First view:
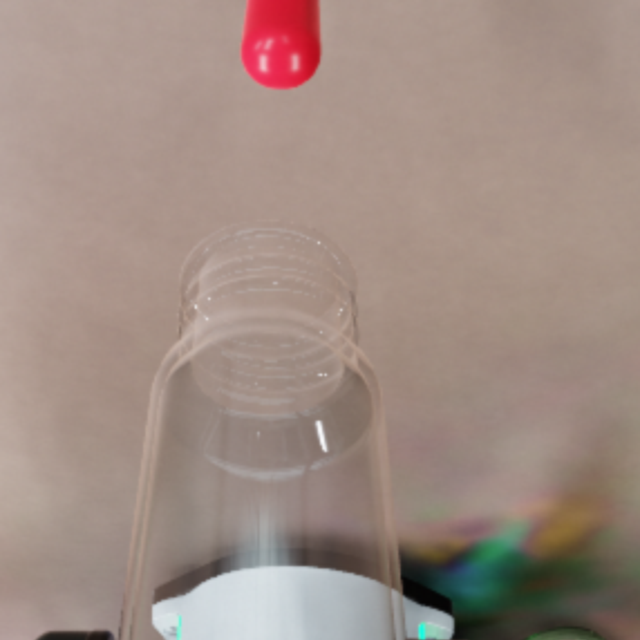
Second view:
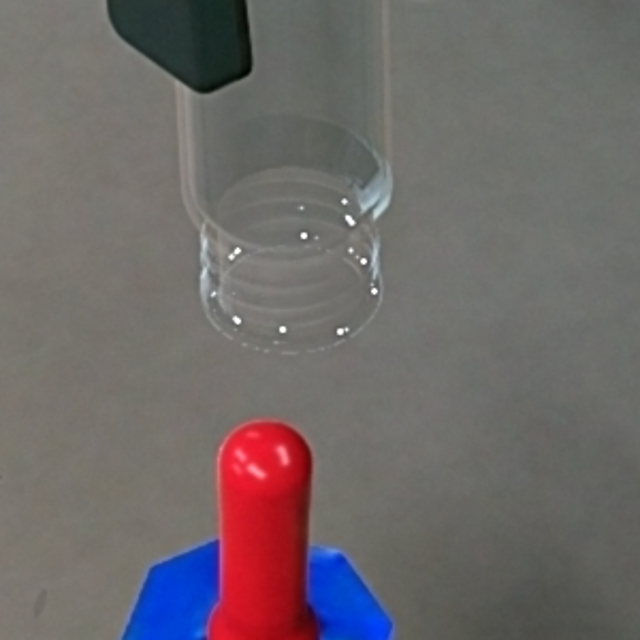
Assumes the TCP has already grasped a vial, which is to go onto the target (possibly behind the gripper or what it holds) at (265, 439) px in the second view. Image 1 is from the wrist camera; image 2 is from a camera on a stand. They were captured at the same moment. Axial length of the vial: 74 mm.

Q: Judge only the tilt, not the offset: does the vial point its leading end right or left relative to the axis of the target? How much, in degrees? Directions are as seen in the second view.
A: Right, 2.3°
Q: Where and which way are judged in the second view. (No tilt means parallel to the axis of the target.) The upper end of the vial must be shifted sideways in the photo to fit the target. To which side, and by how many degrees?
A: Right, 2.3°
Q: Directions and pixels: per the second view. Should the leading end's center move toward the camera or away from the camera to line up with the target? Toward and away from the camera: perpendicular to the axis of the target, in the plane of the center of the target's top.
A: Away
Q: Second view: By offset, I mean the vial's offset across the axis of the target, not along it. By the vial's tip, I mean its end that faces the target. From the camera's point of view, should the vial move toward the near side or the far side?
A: Toward the far side.
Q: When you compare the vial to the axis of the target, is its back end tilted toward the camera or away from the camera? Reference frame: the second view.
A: Away
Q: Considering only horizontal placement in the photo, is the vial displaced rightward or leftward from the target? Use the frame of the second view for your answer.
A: It's displaced rightward.
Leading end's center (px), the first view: (268, 281)
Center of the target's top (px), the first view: (280, 73)
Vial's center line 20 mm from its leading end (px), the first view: (266, 411)
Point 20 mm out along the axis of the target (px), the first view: (275, 168)
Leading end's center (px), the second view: (291, 296)
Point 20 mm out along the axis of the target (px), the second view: (266, 339)
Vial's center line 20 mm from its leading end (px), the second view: (286, 176)
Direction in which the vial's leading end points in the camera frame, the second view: [0.07, 0.74, 0.67]
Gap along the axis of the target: 34.4 mm
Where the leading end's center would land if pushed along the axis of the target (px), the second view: (288, 470)
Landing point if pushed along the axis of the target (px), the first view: (277, 103)
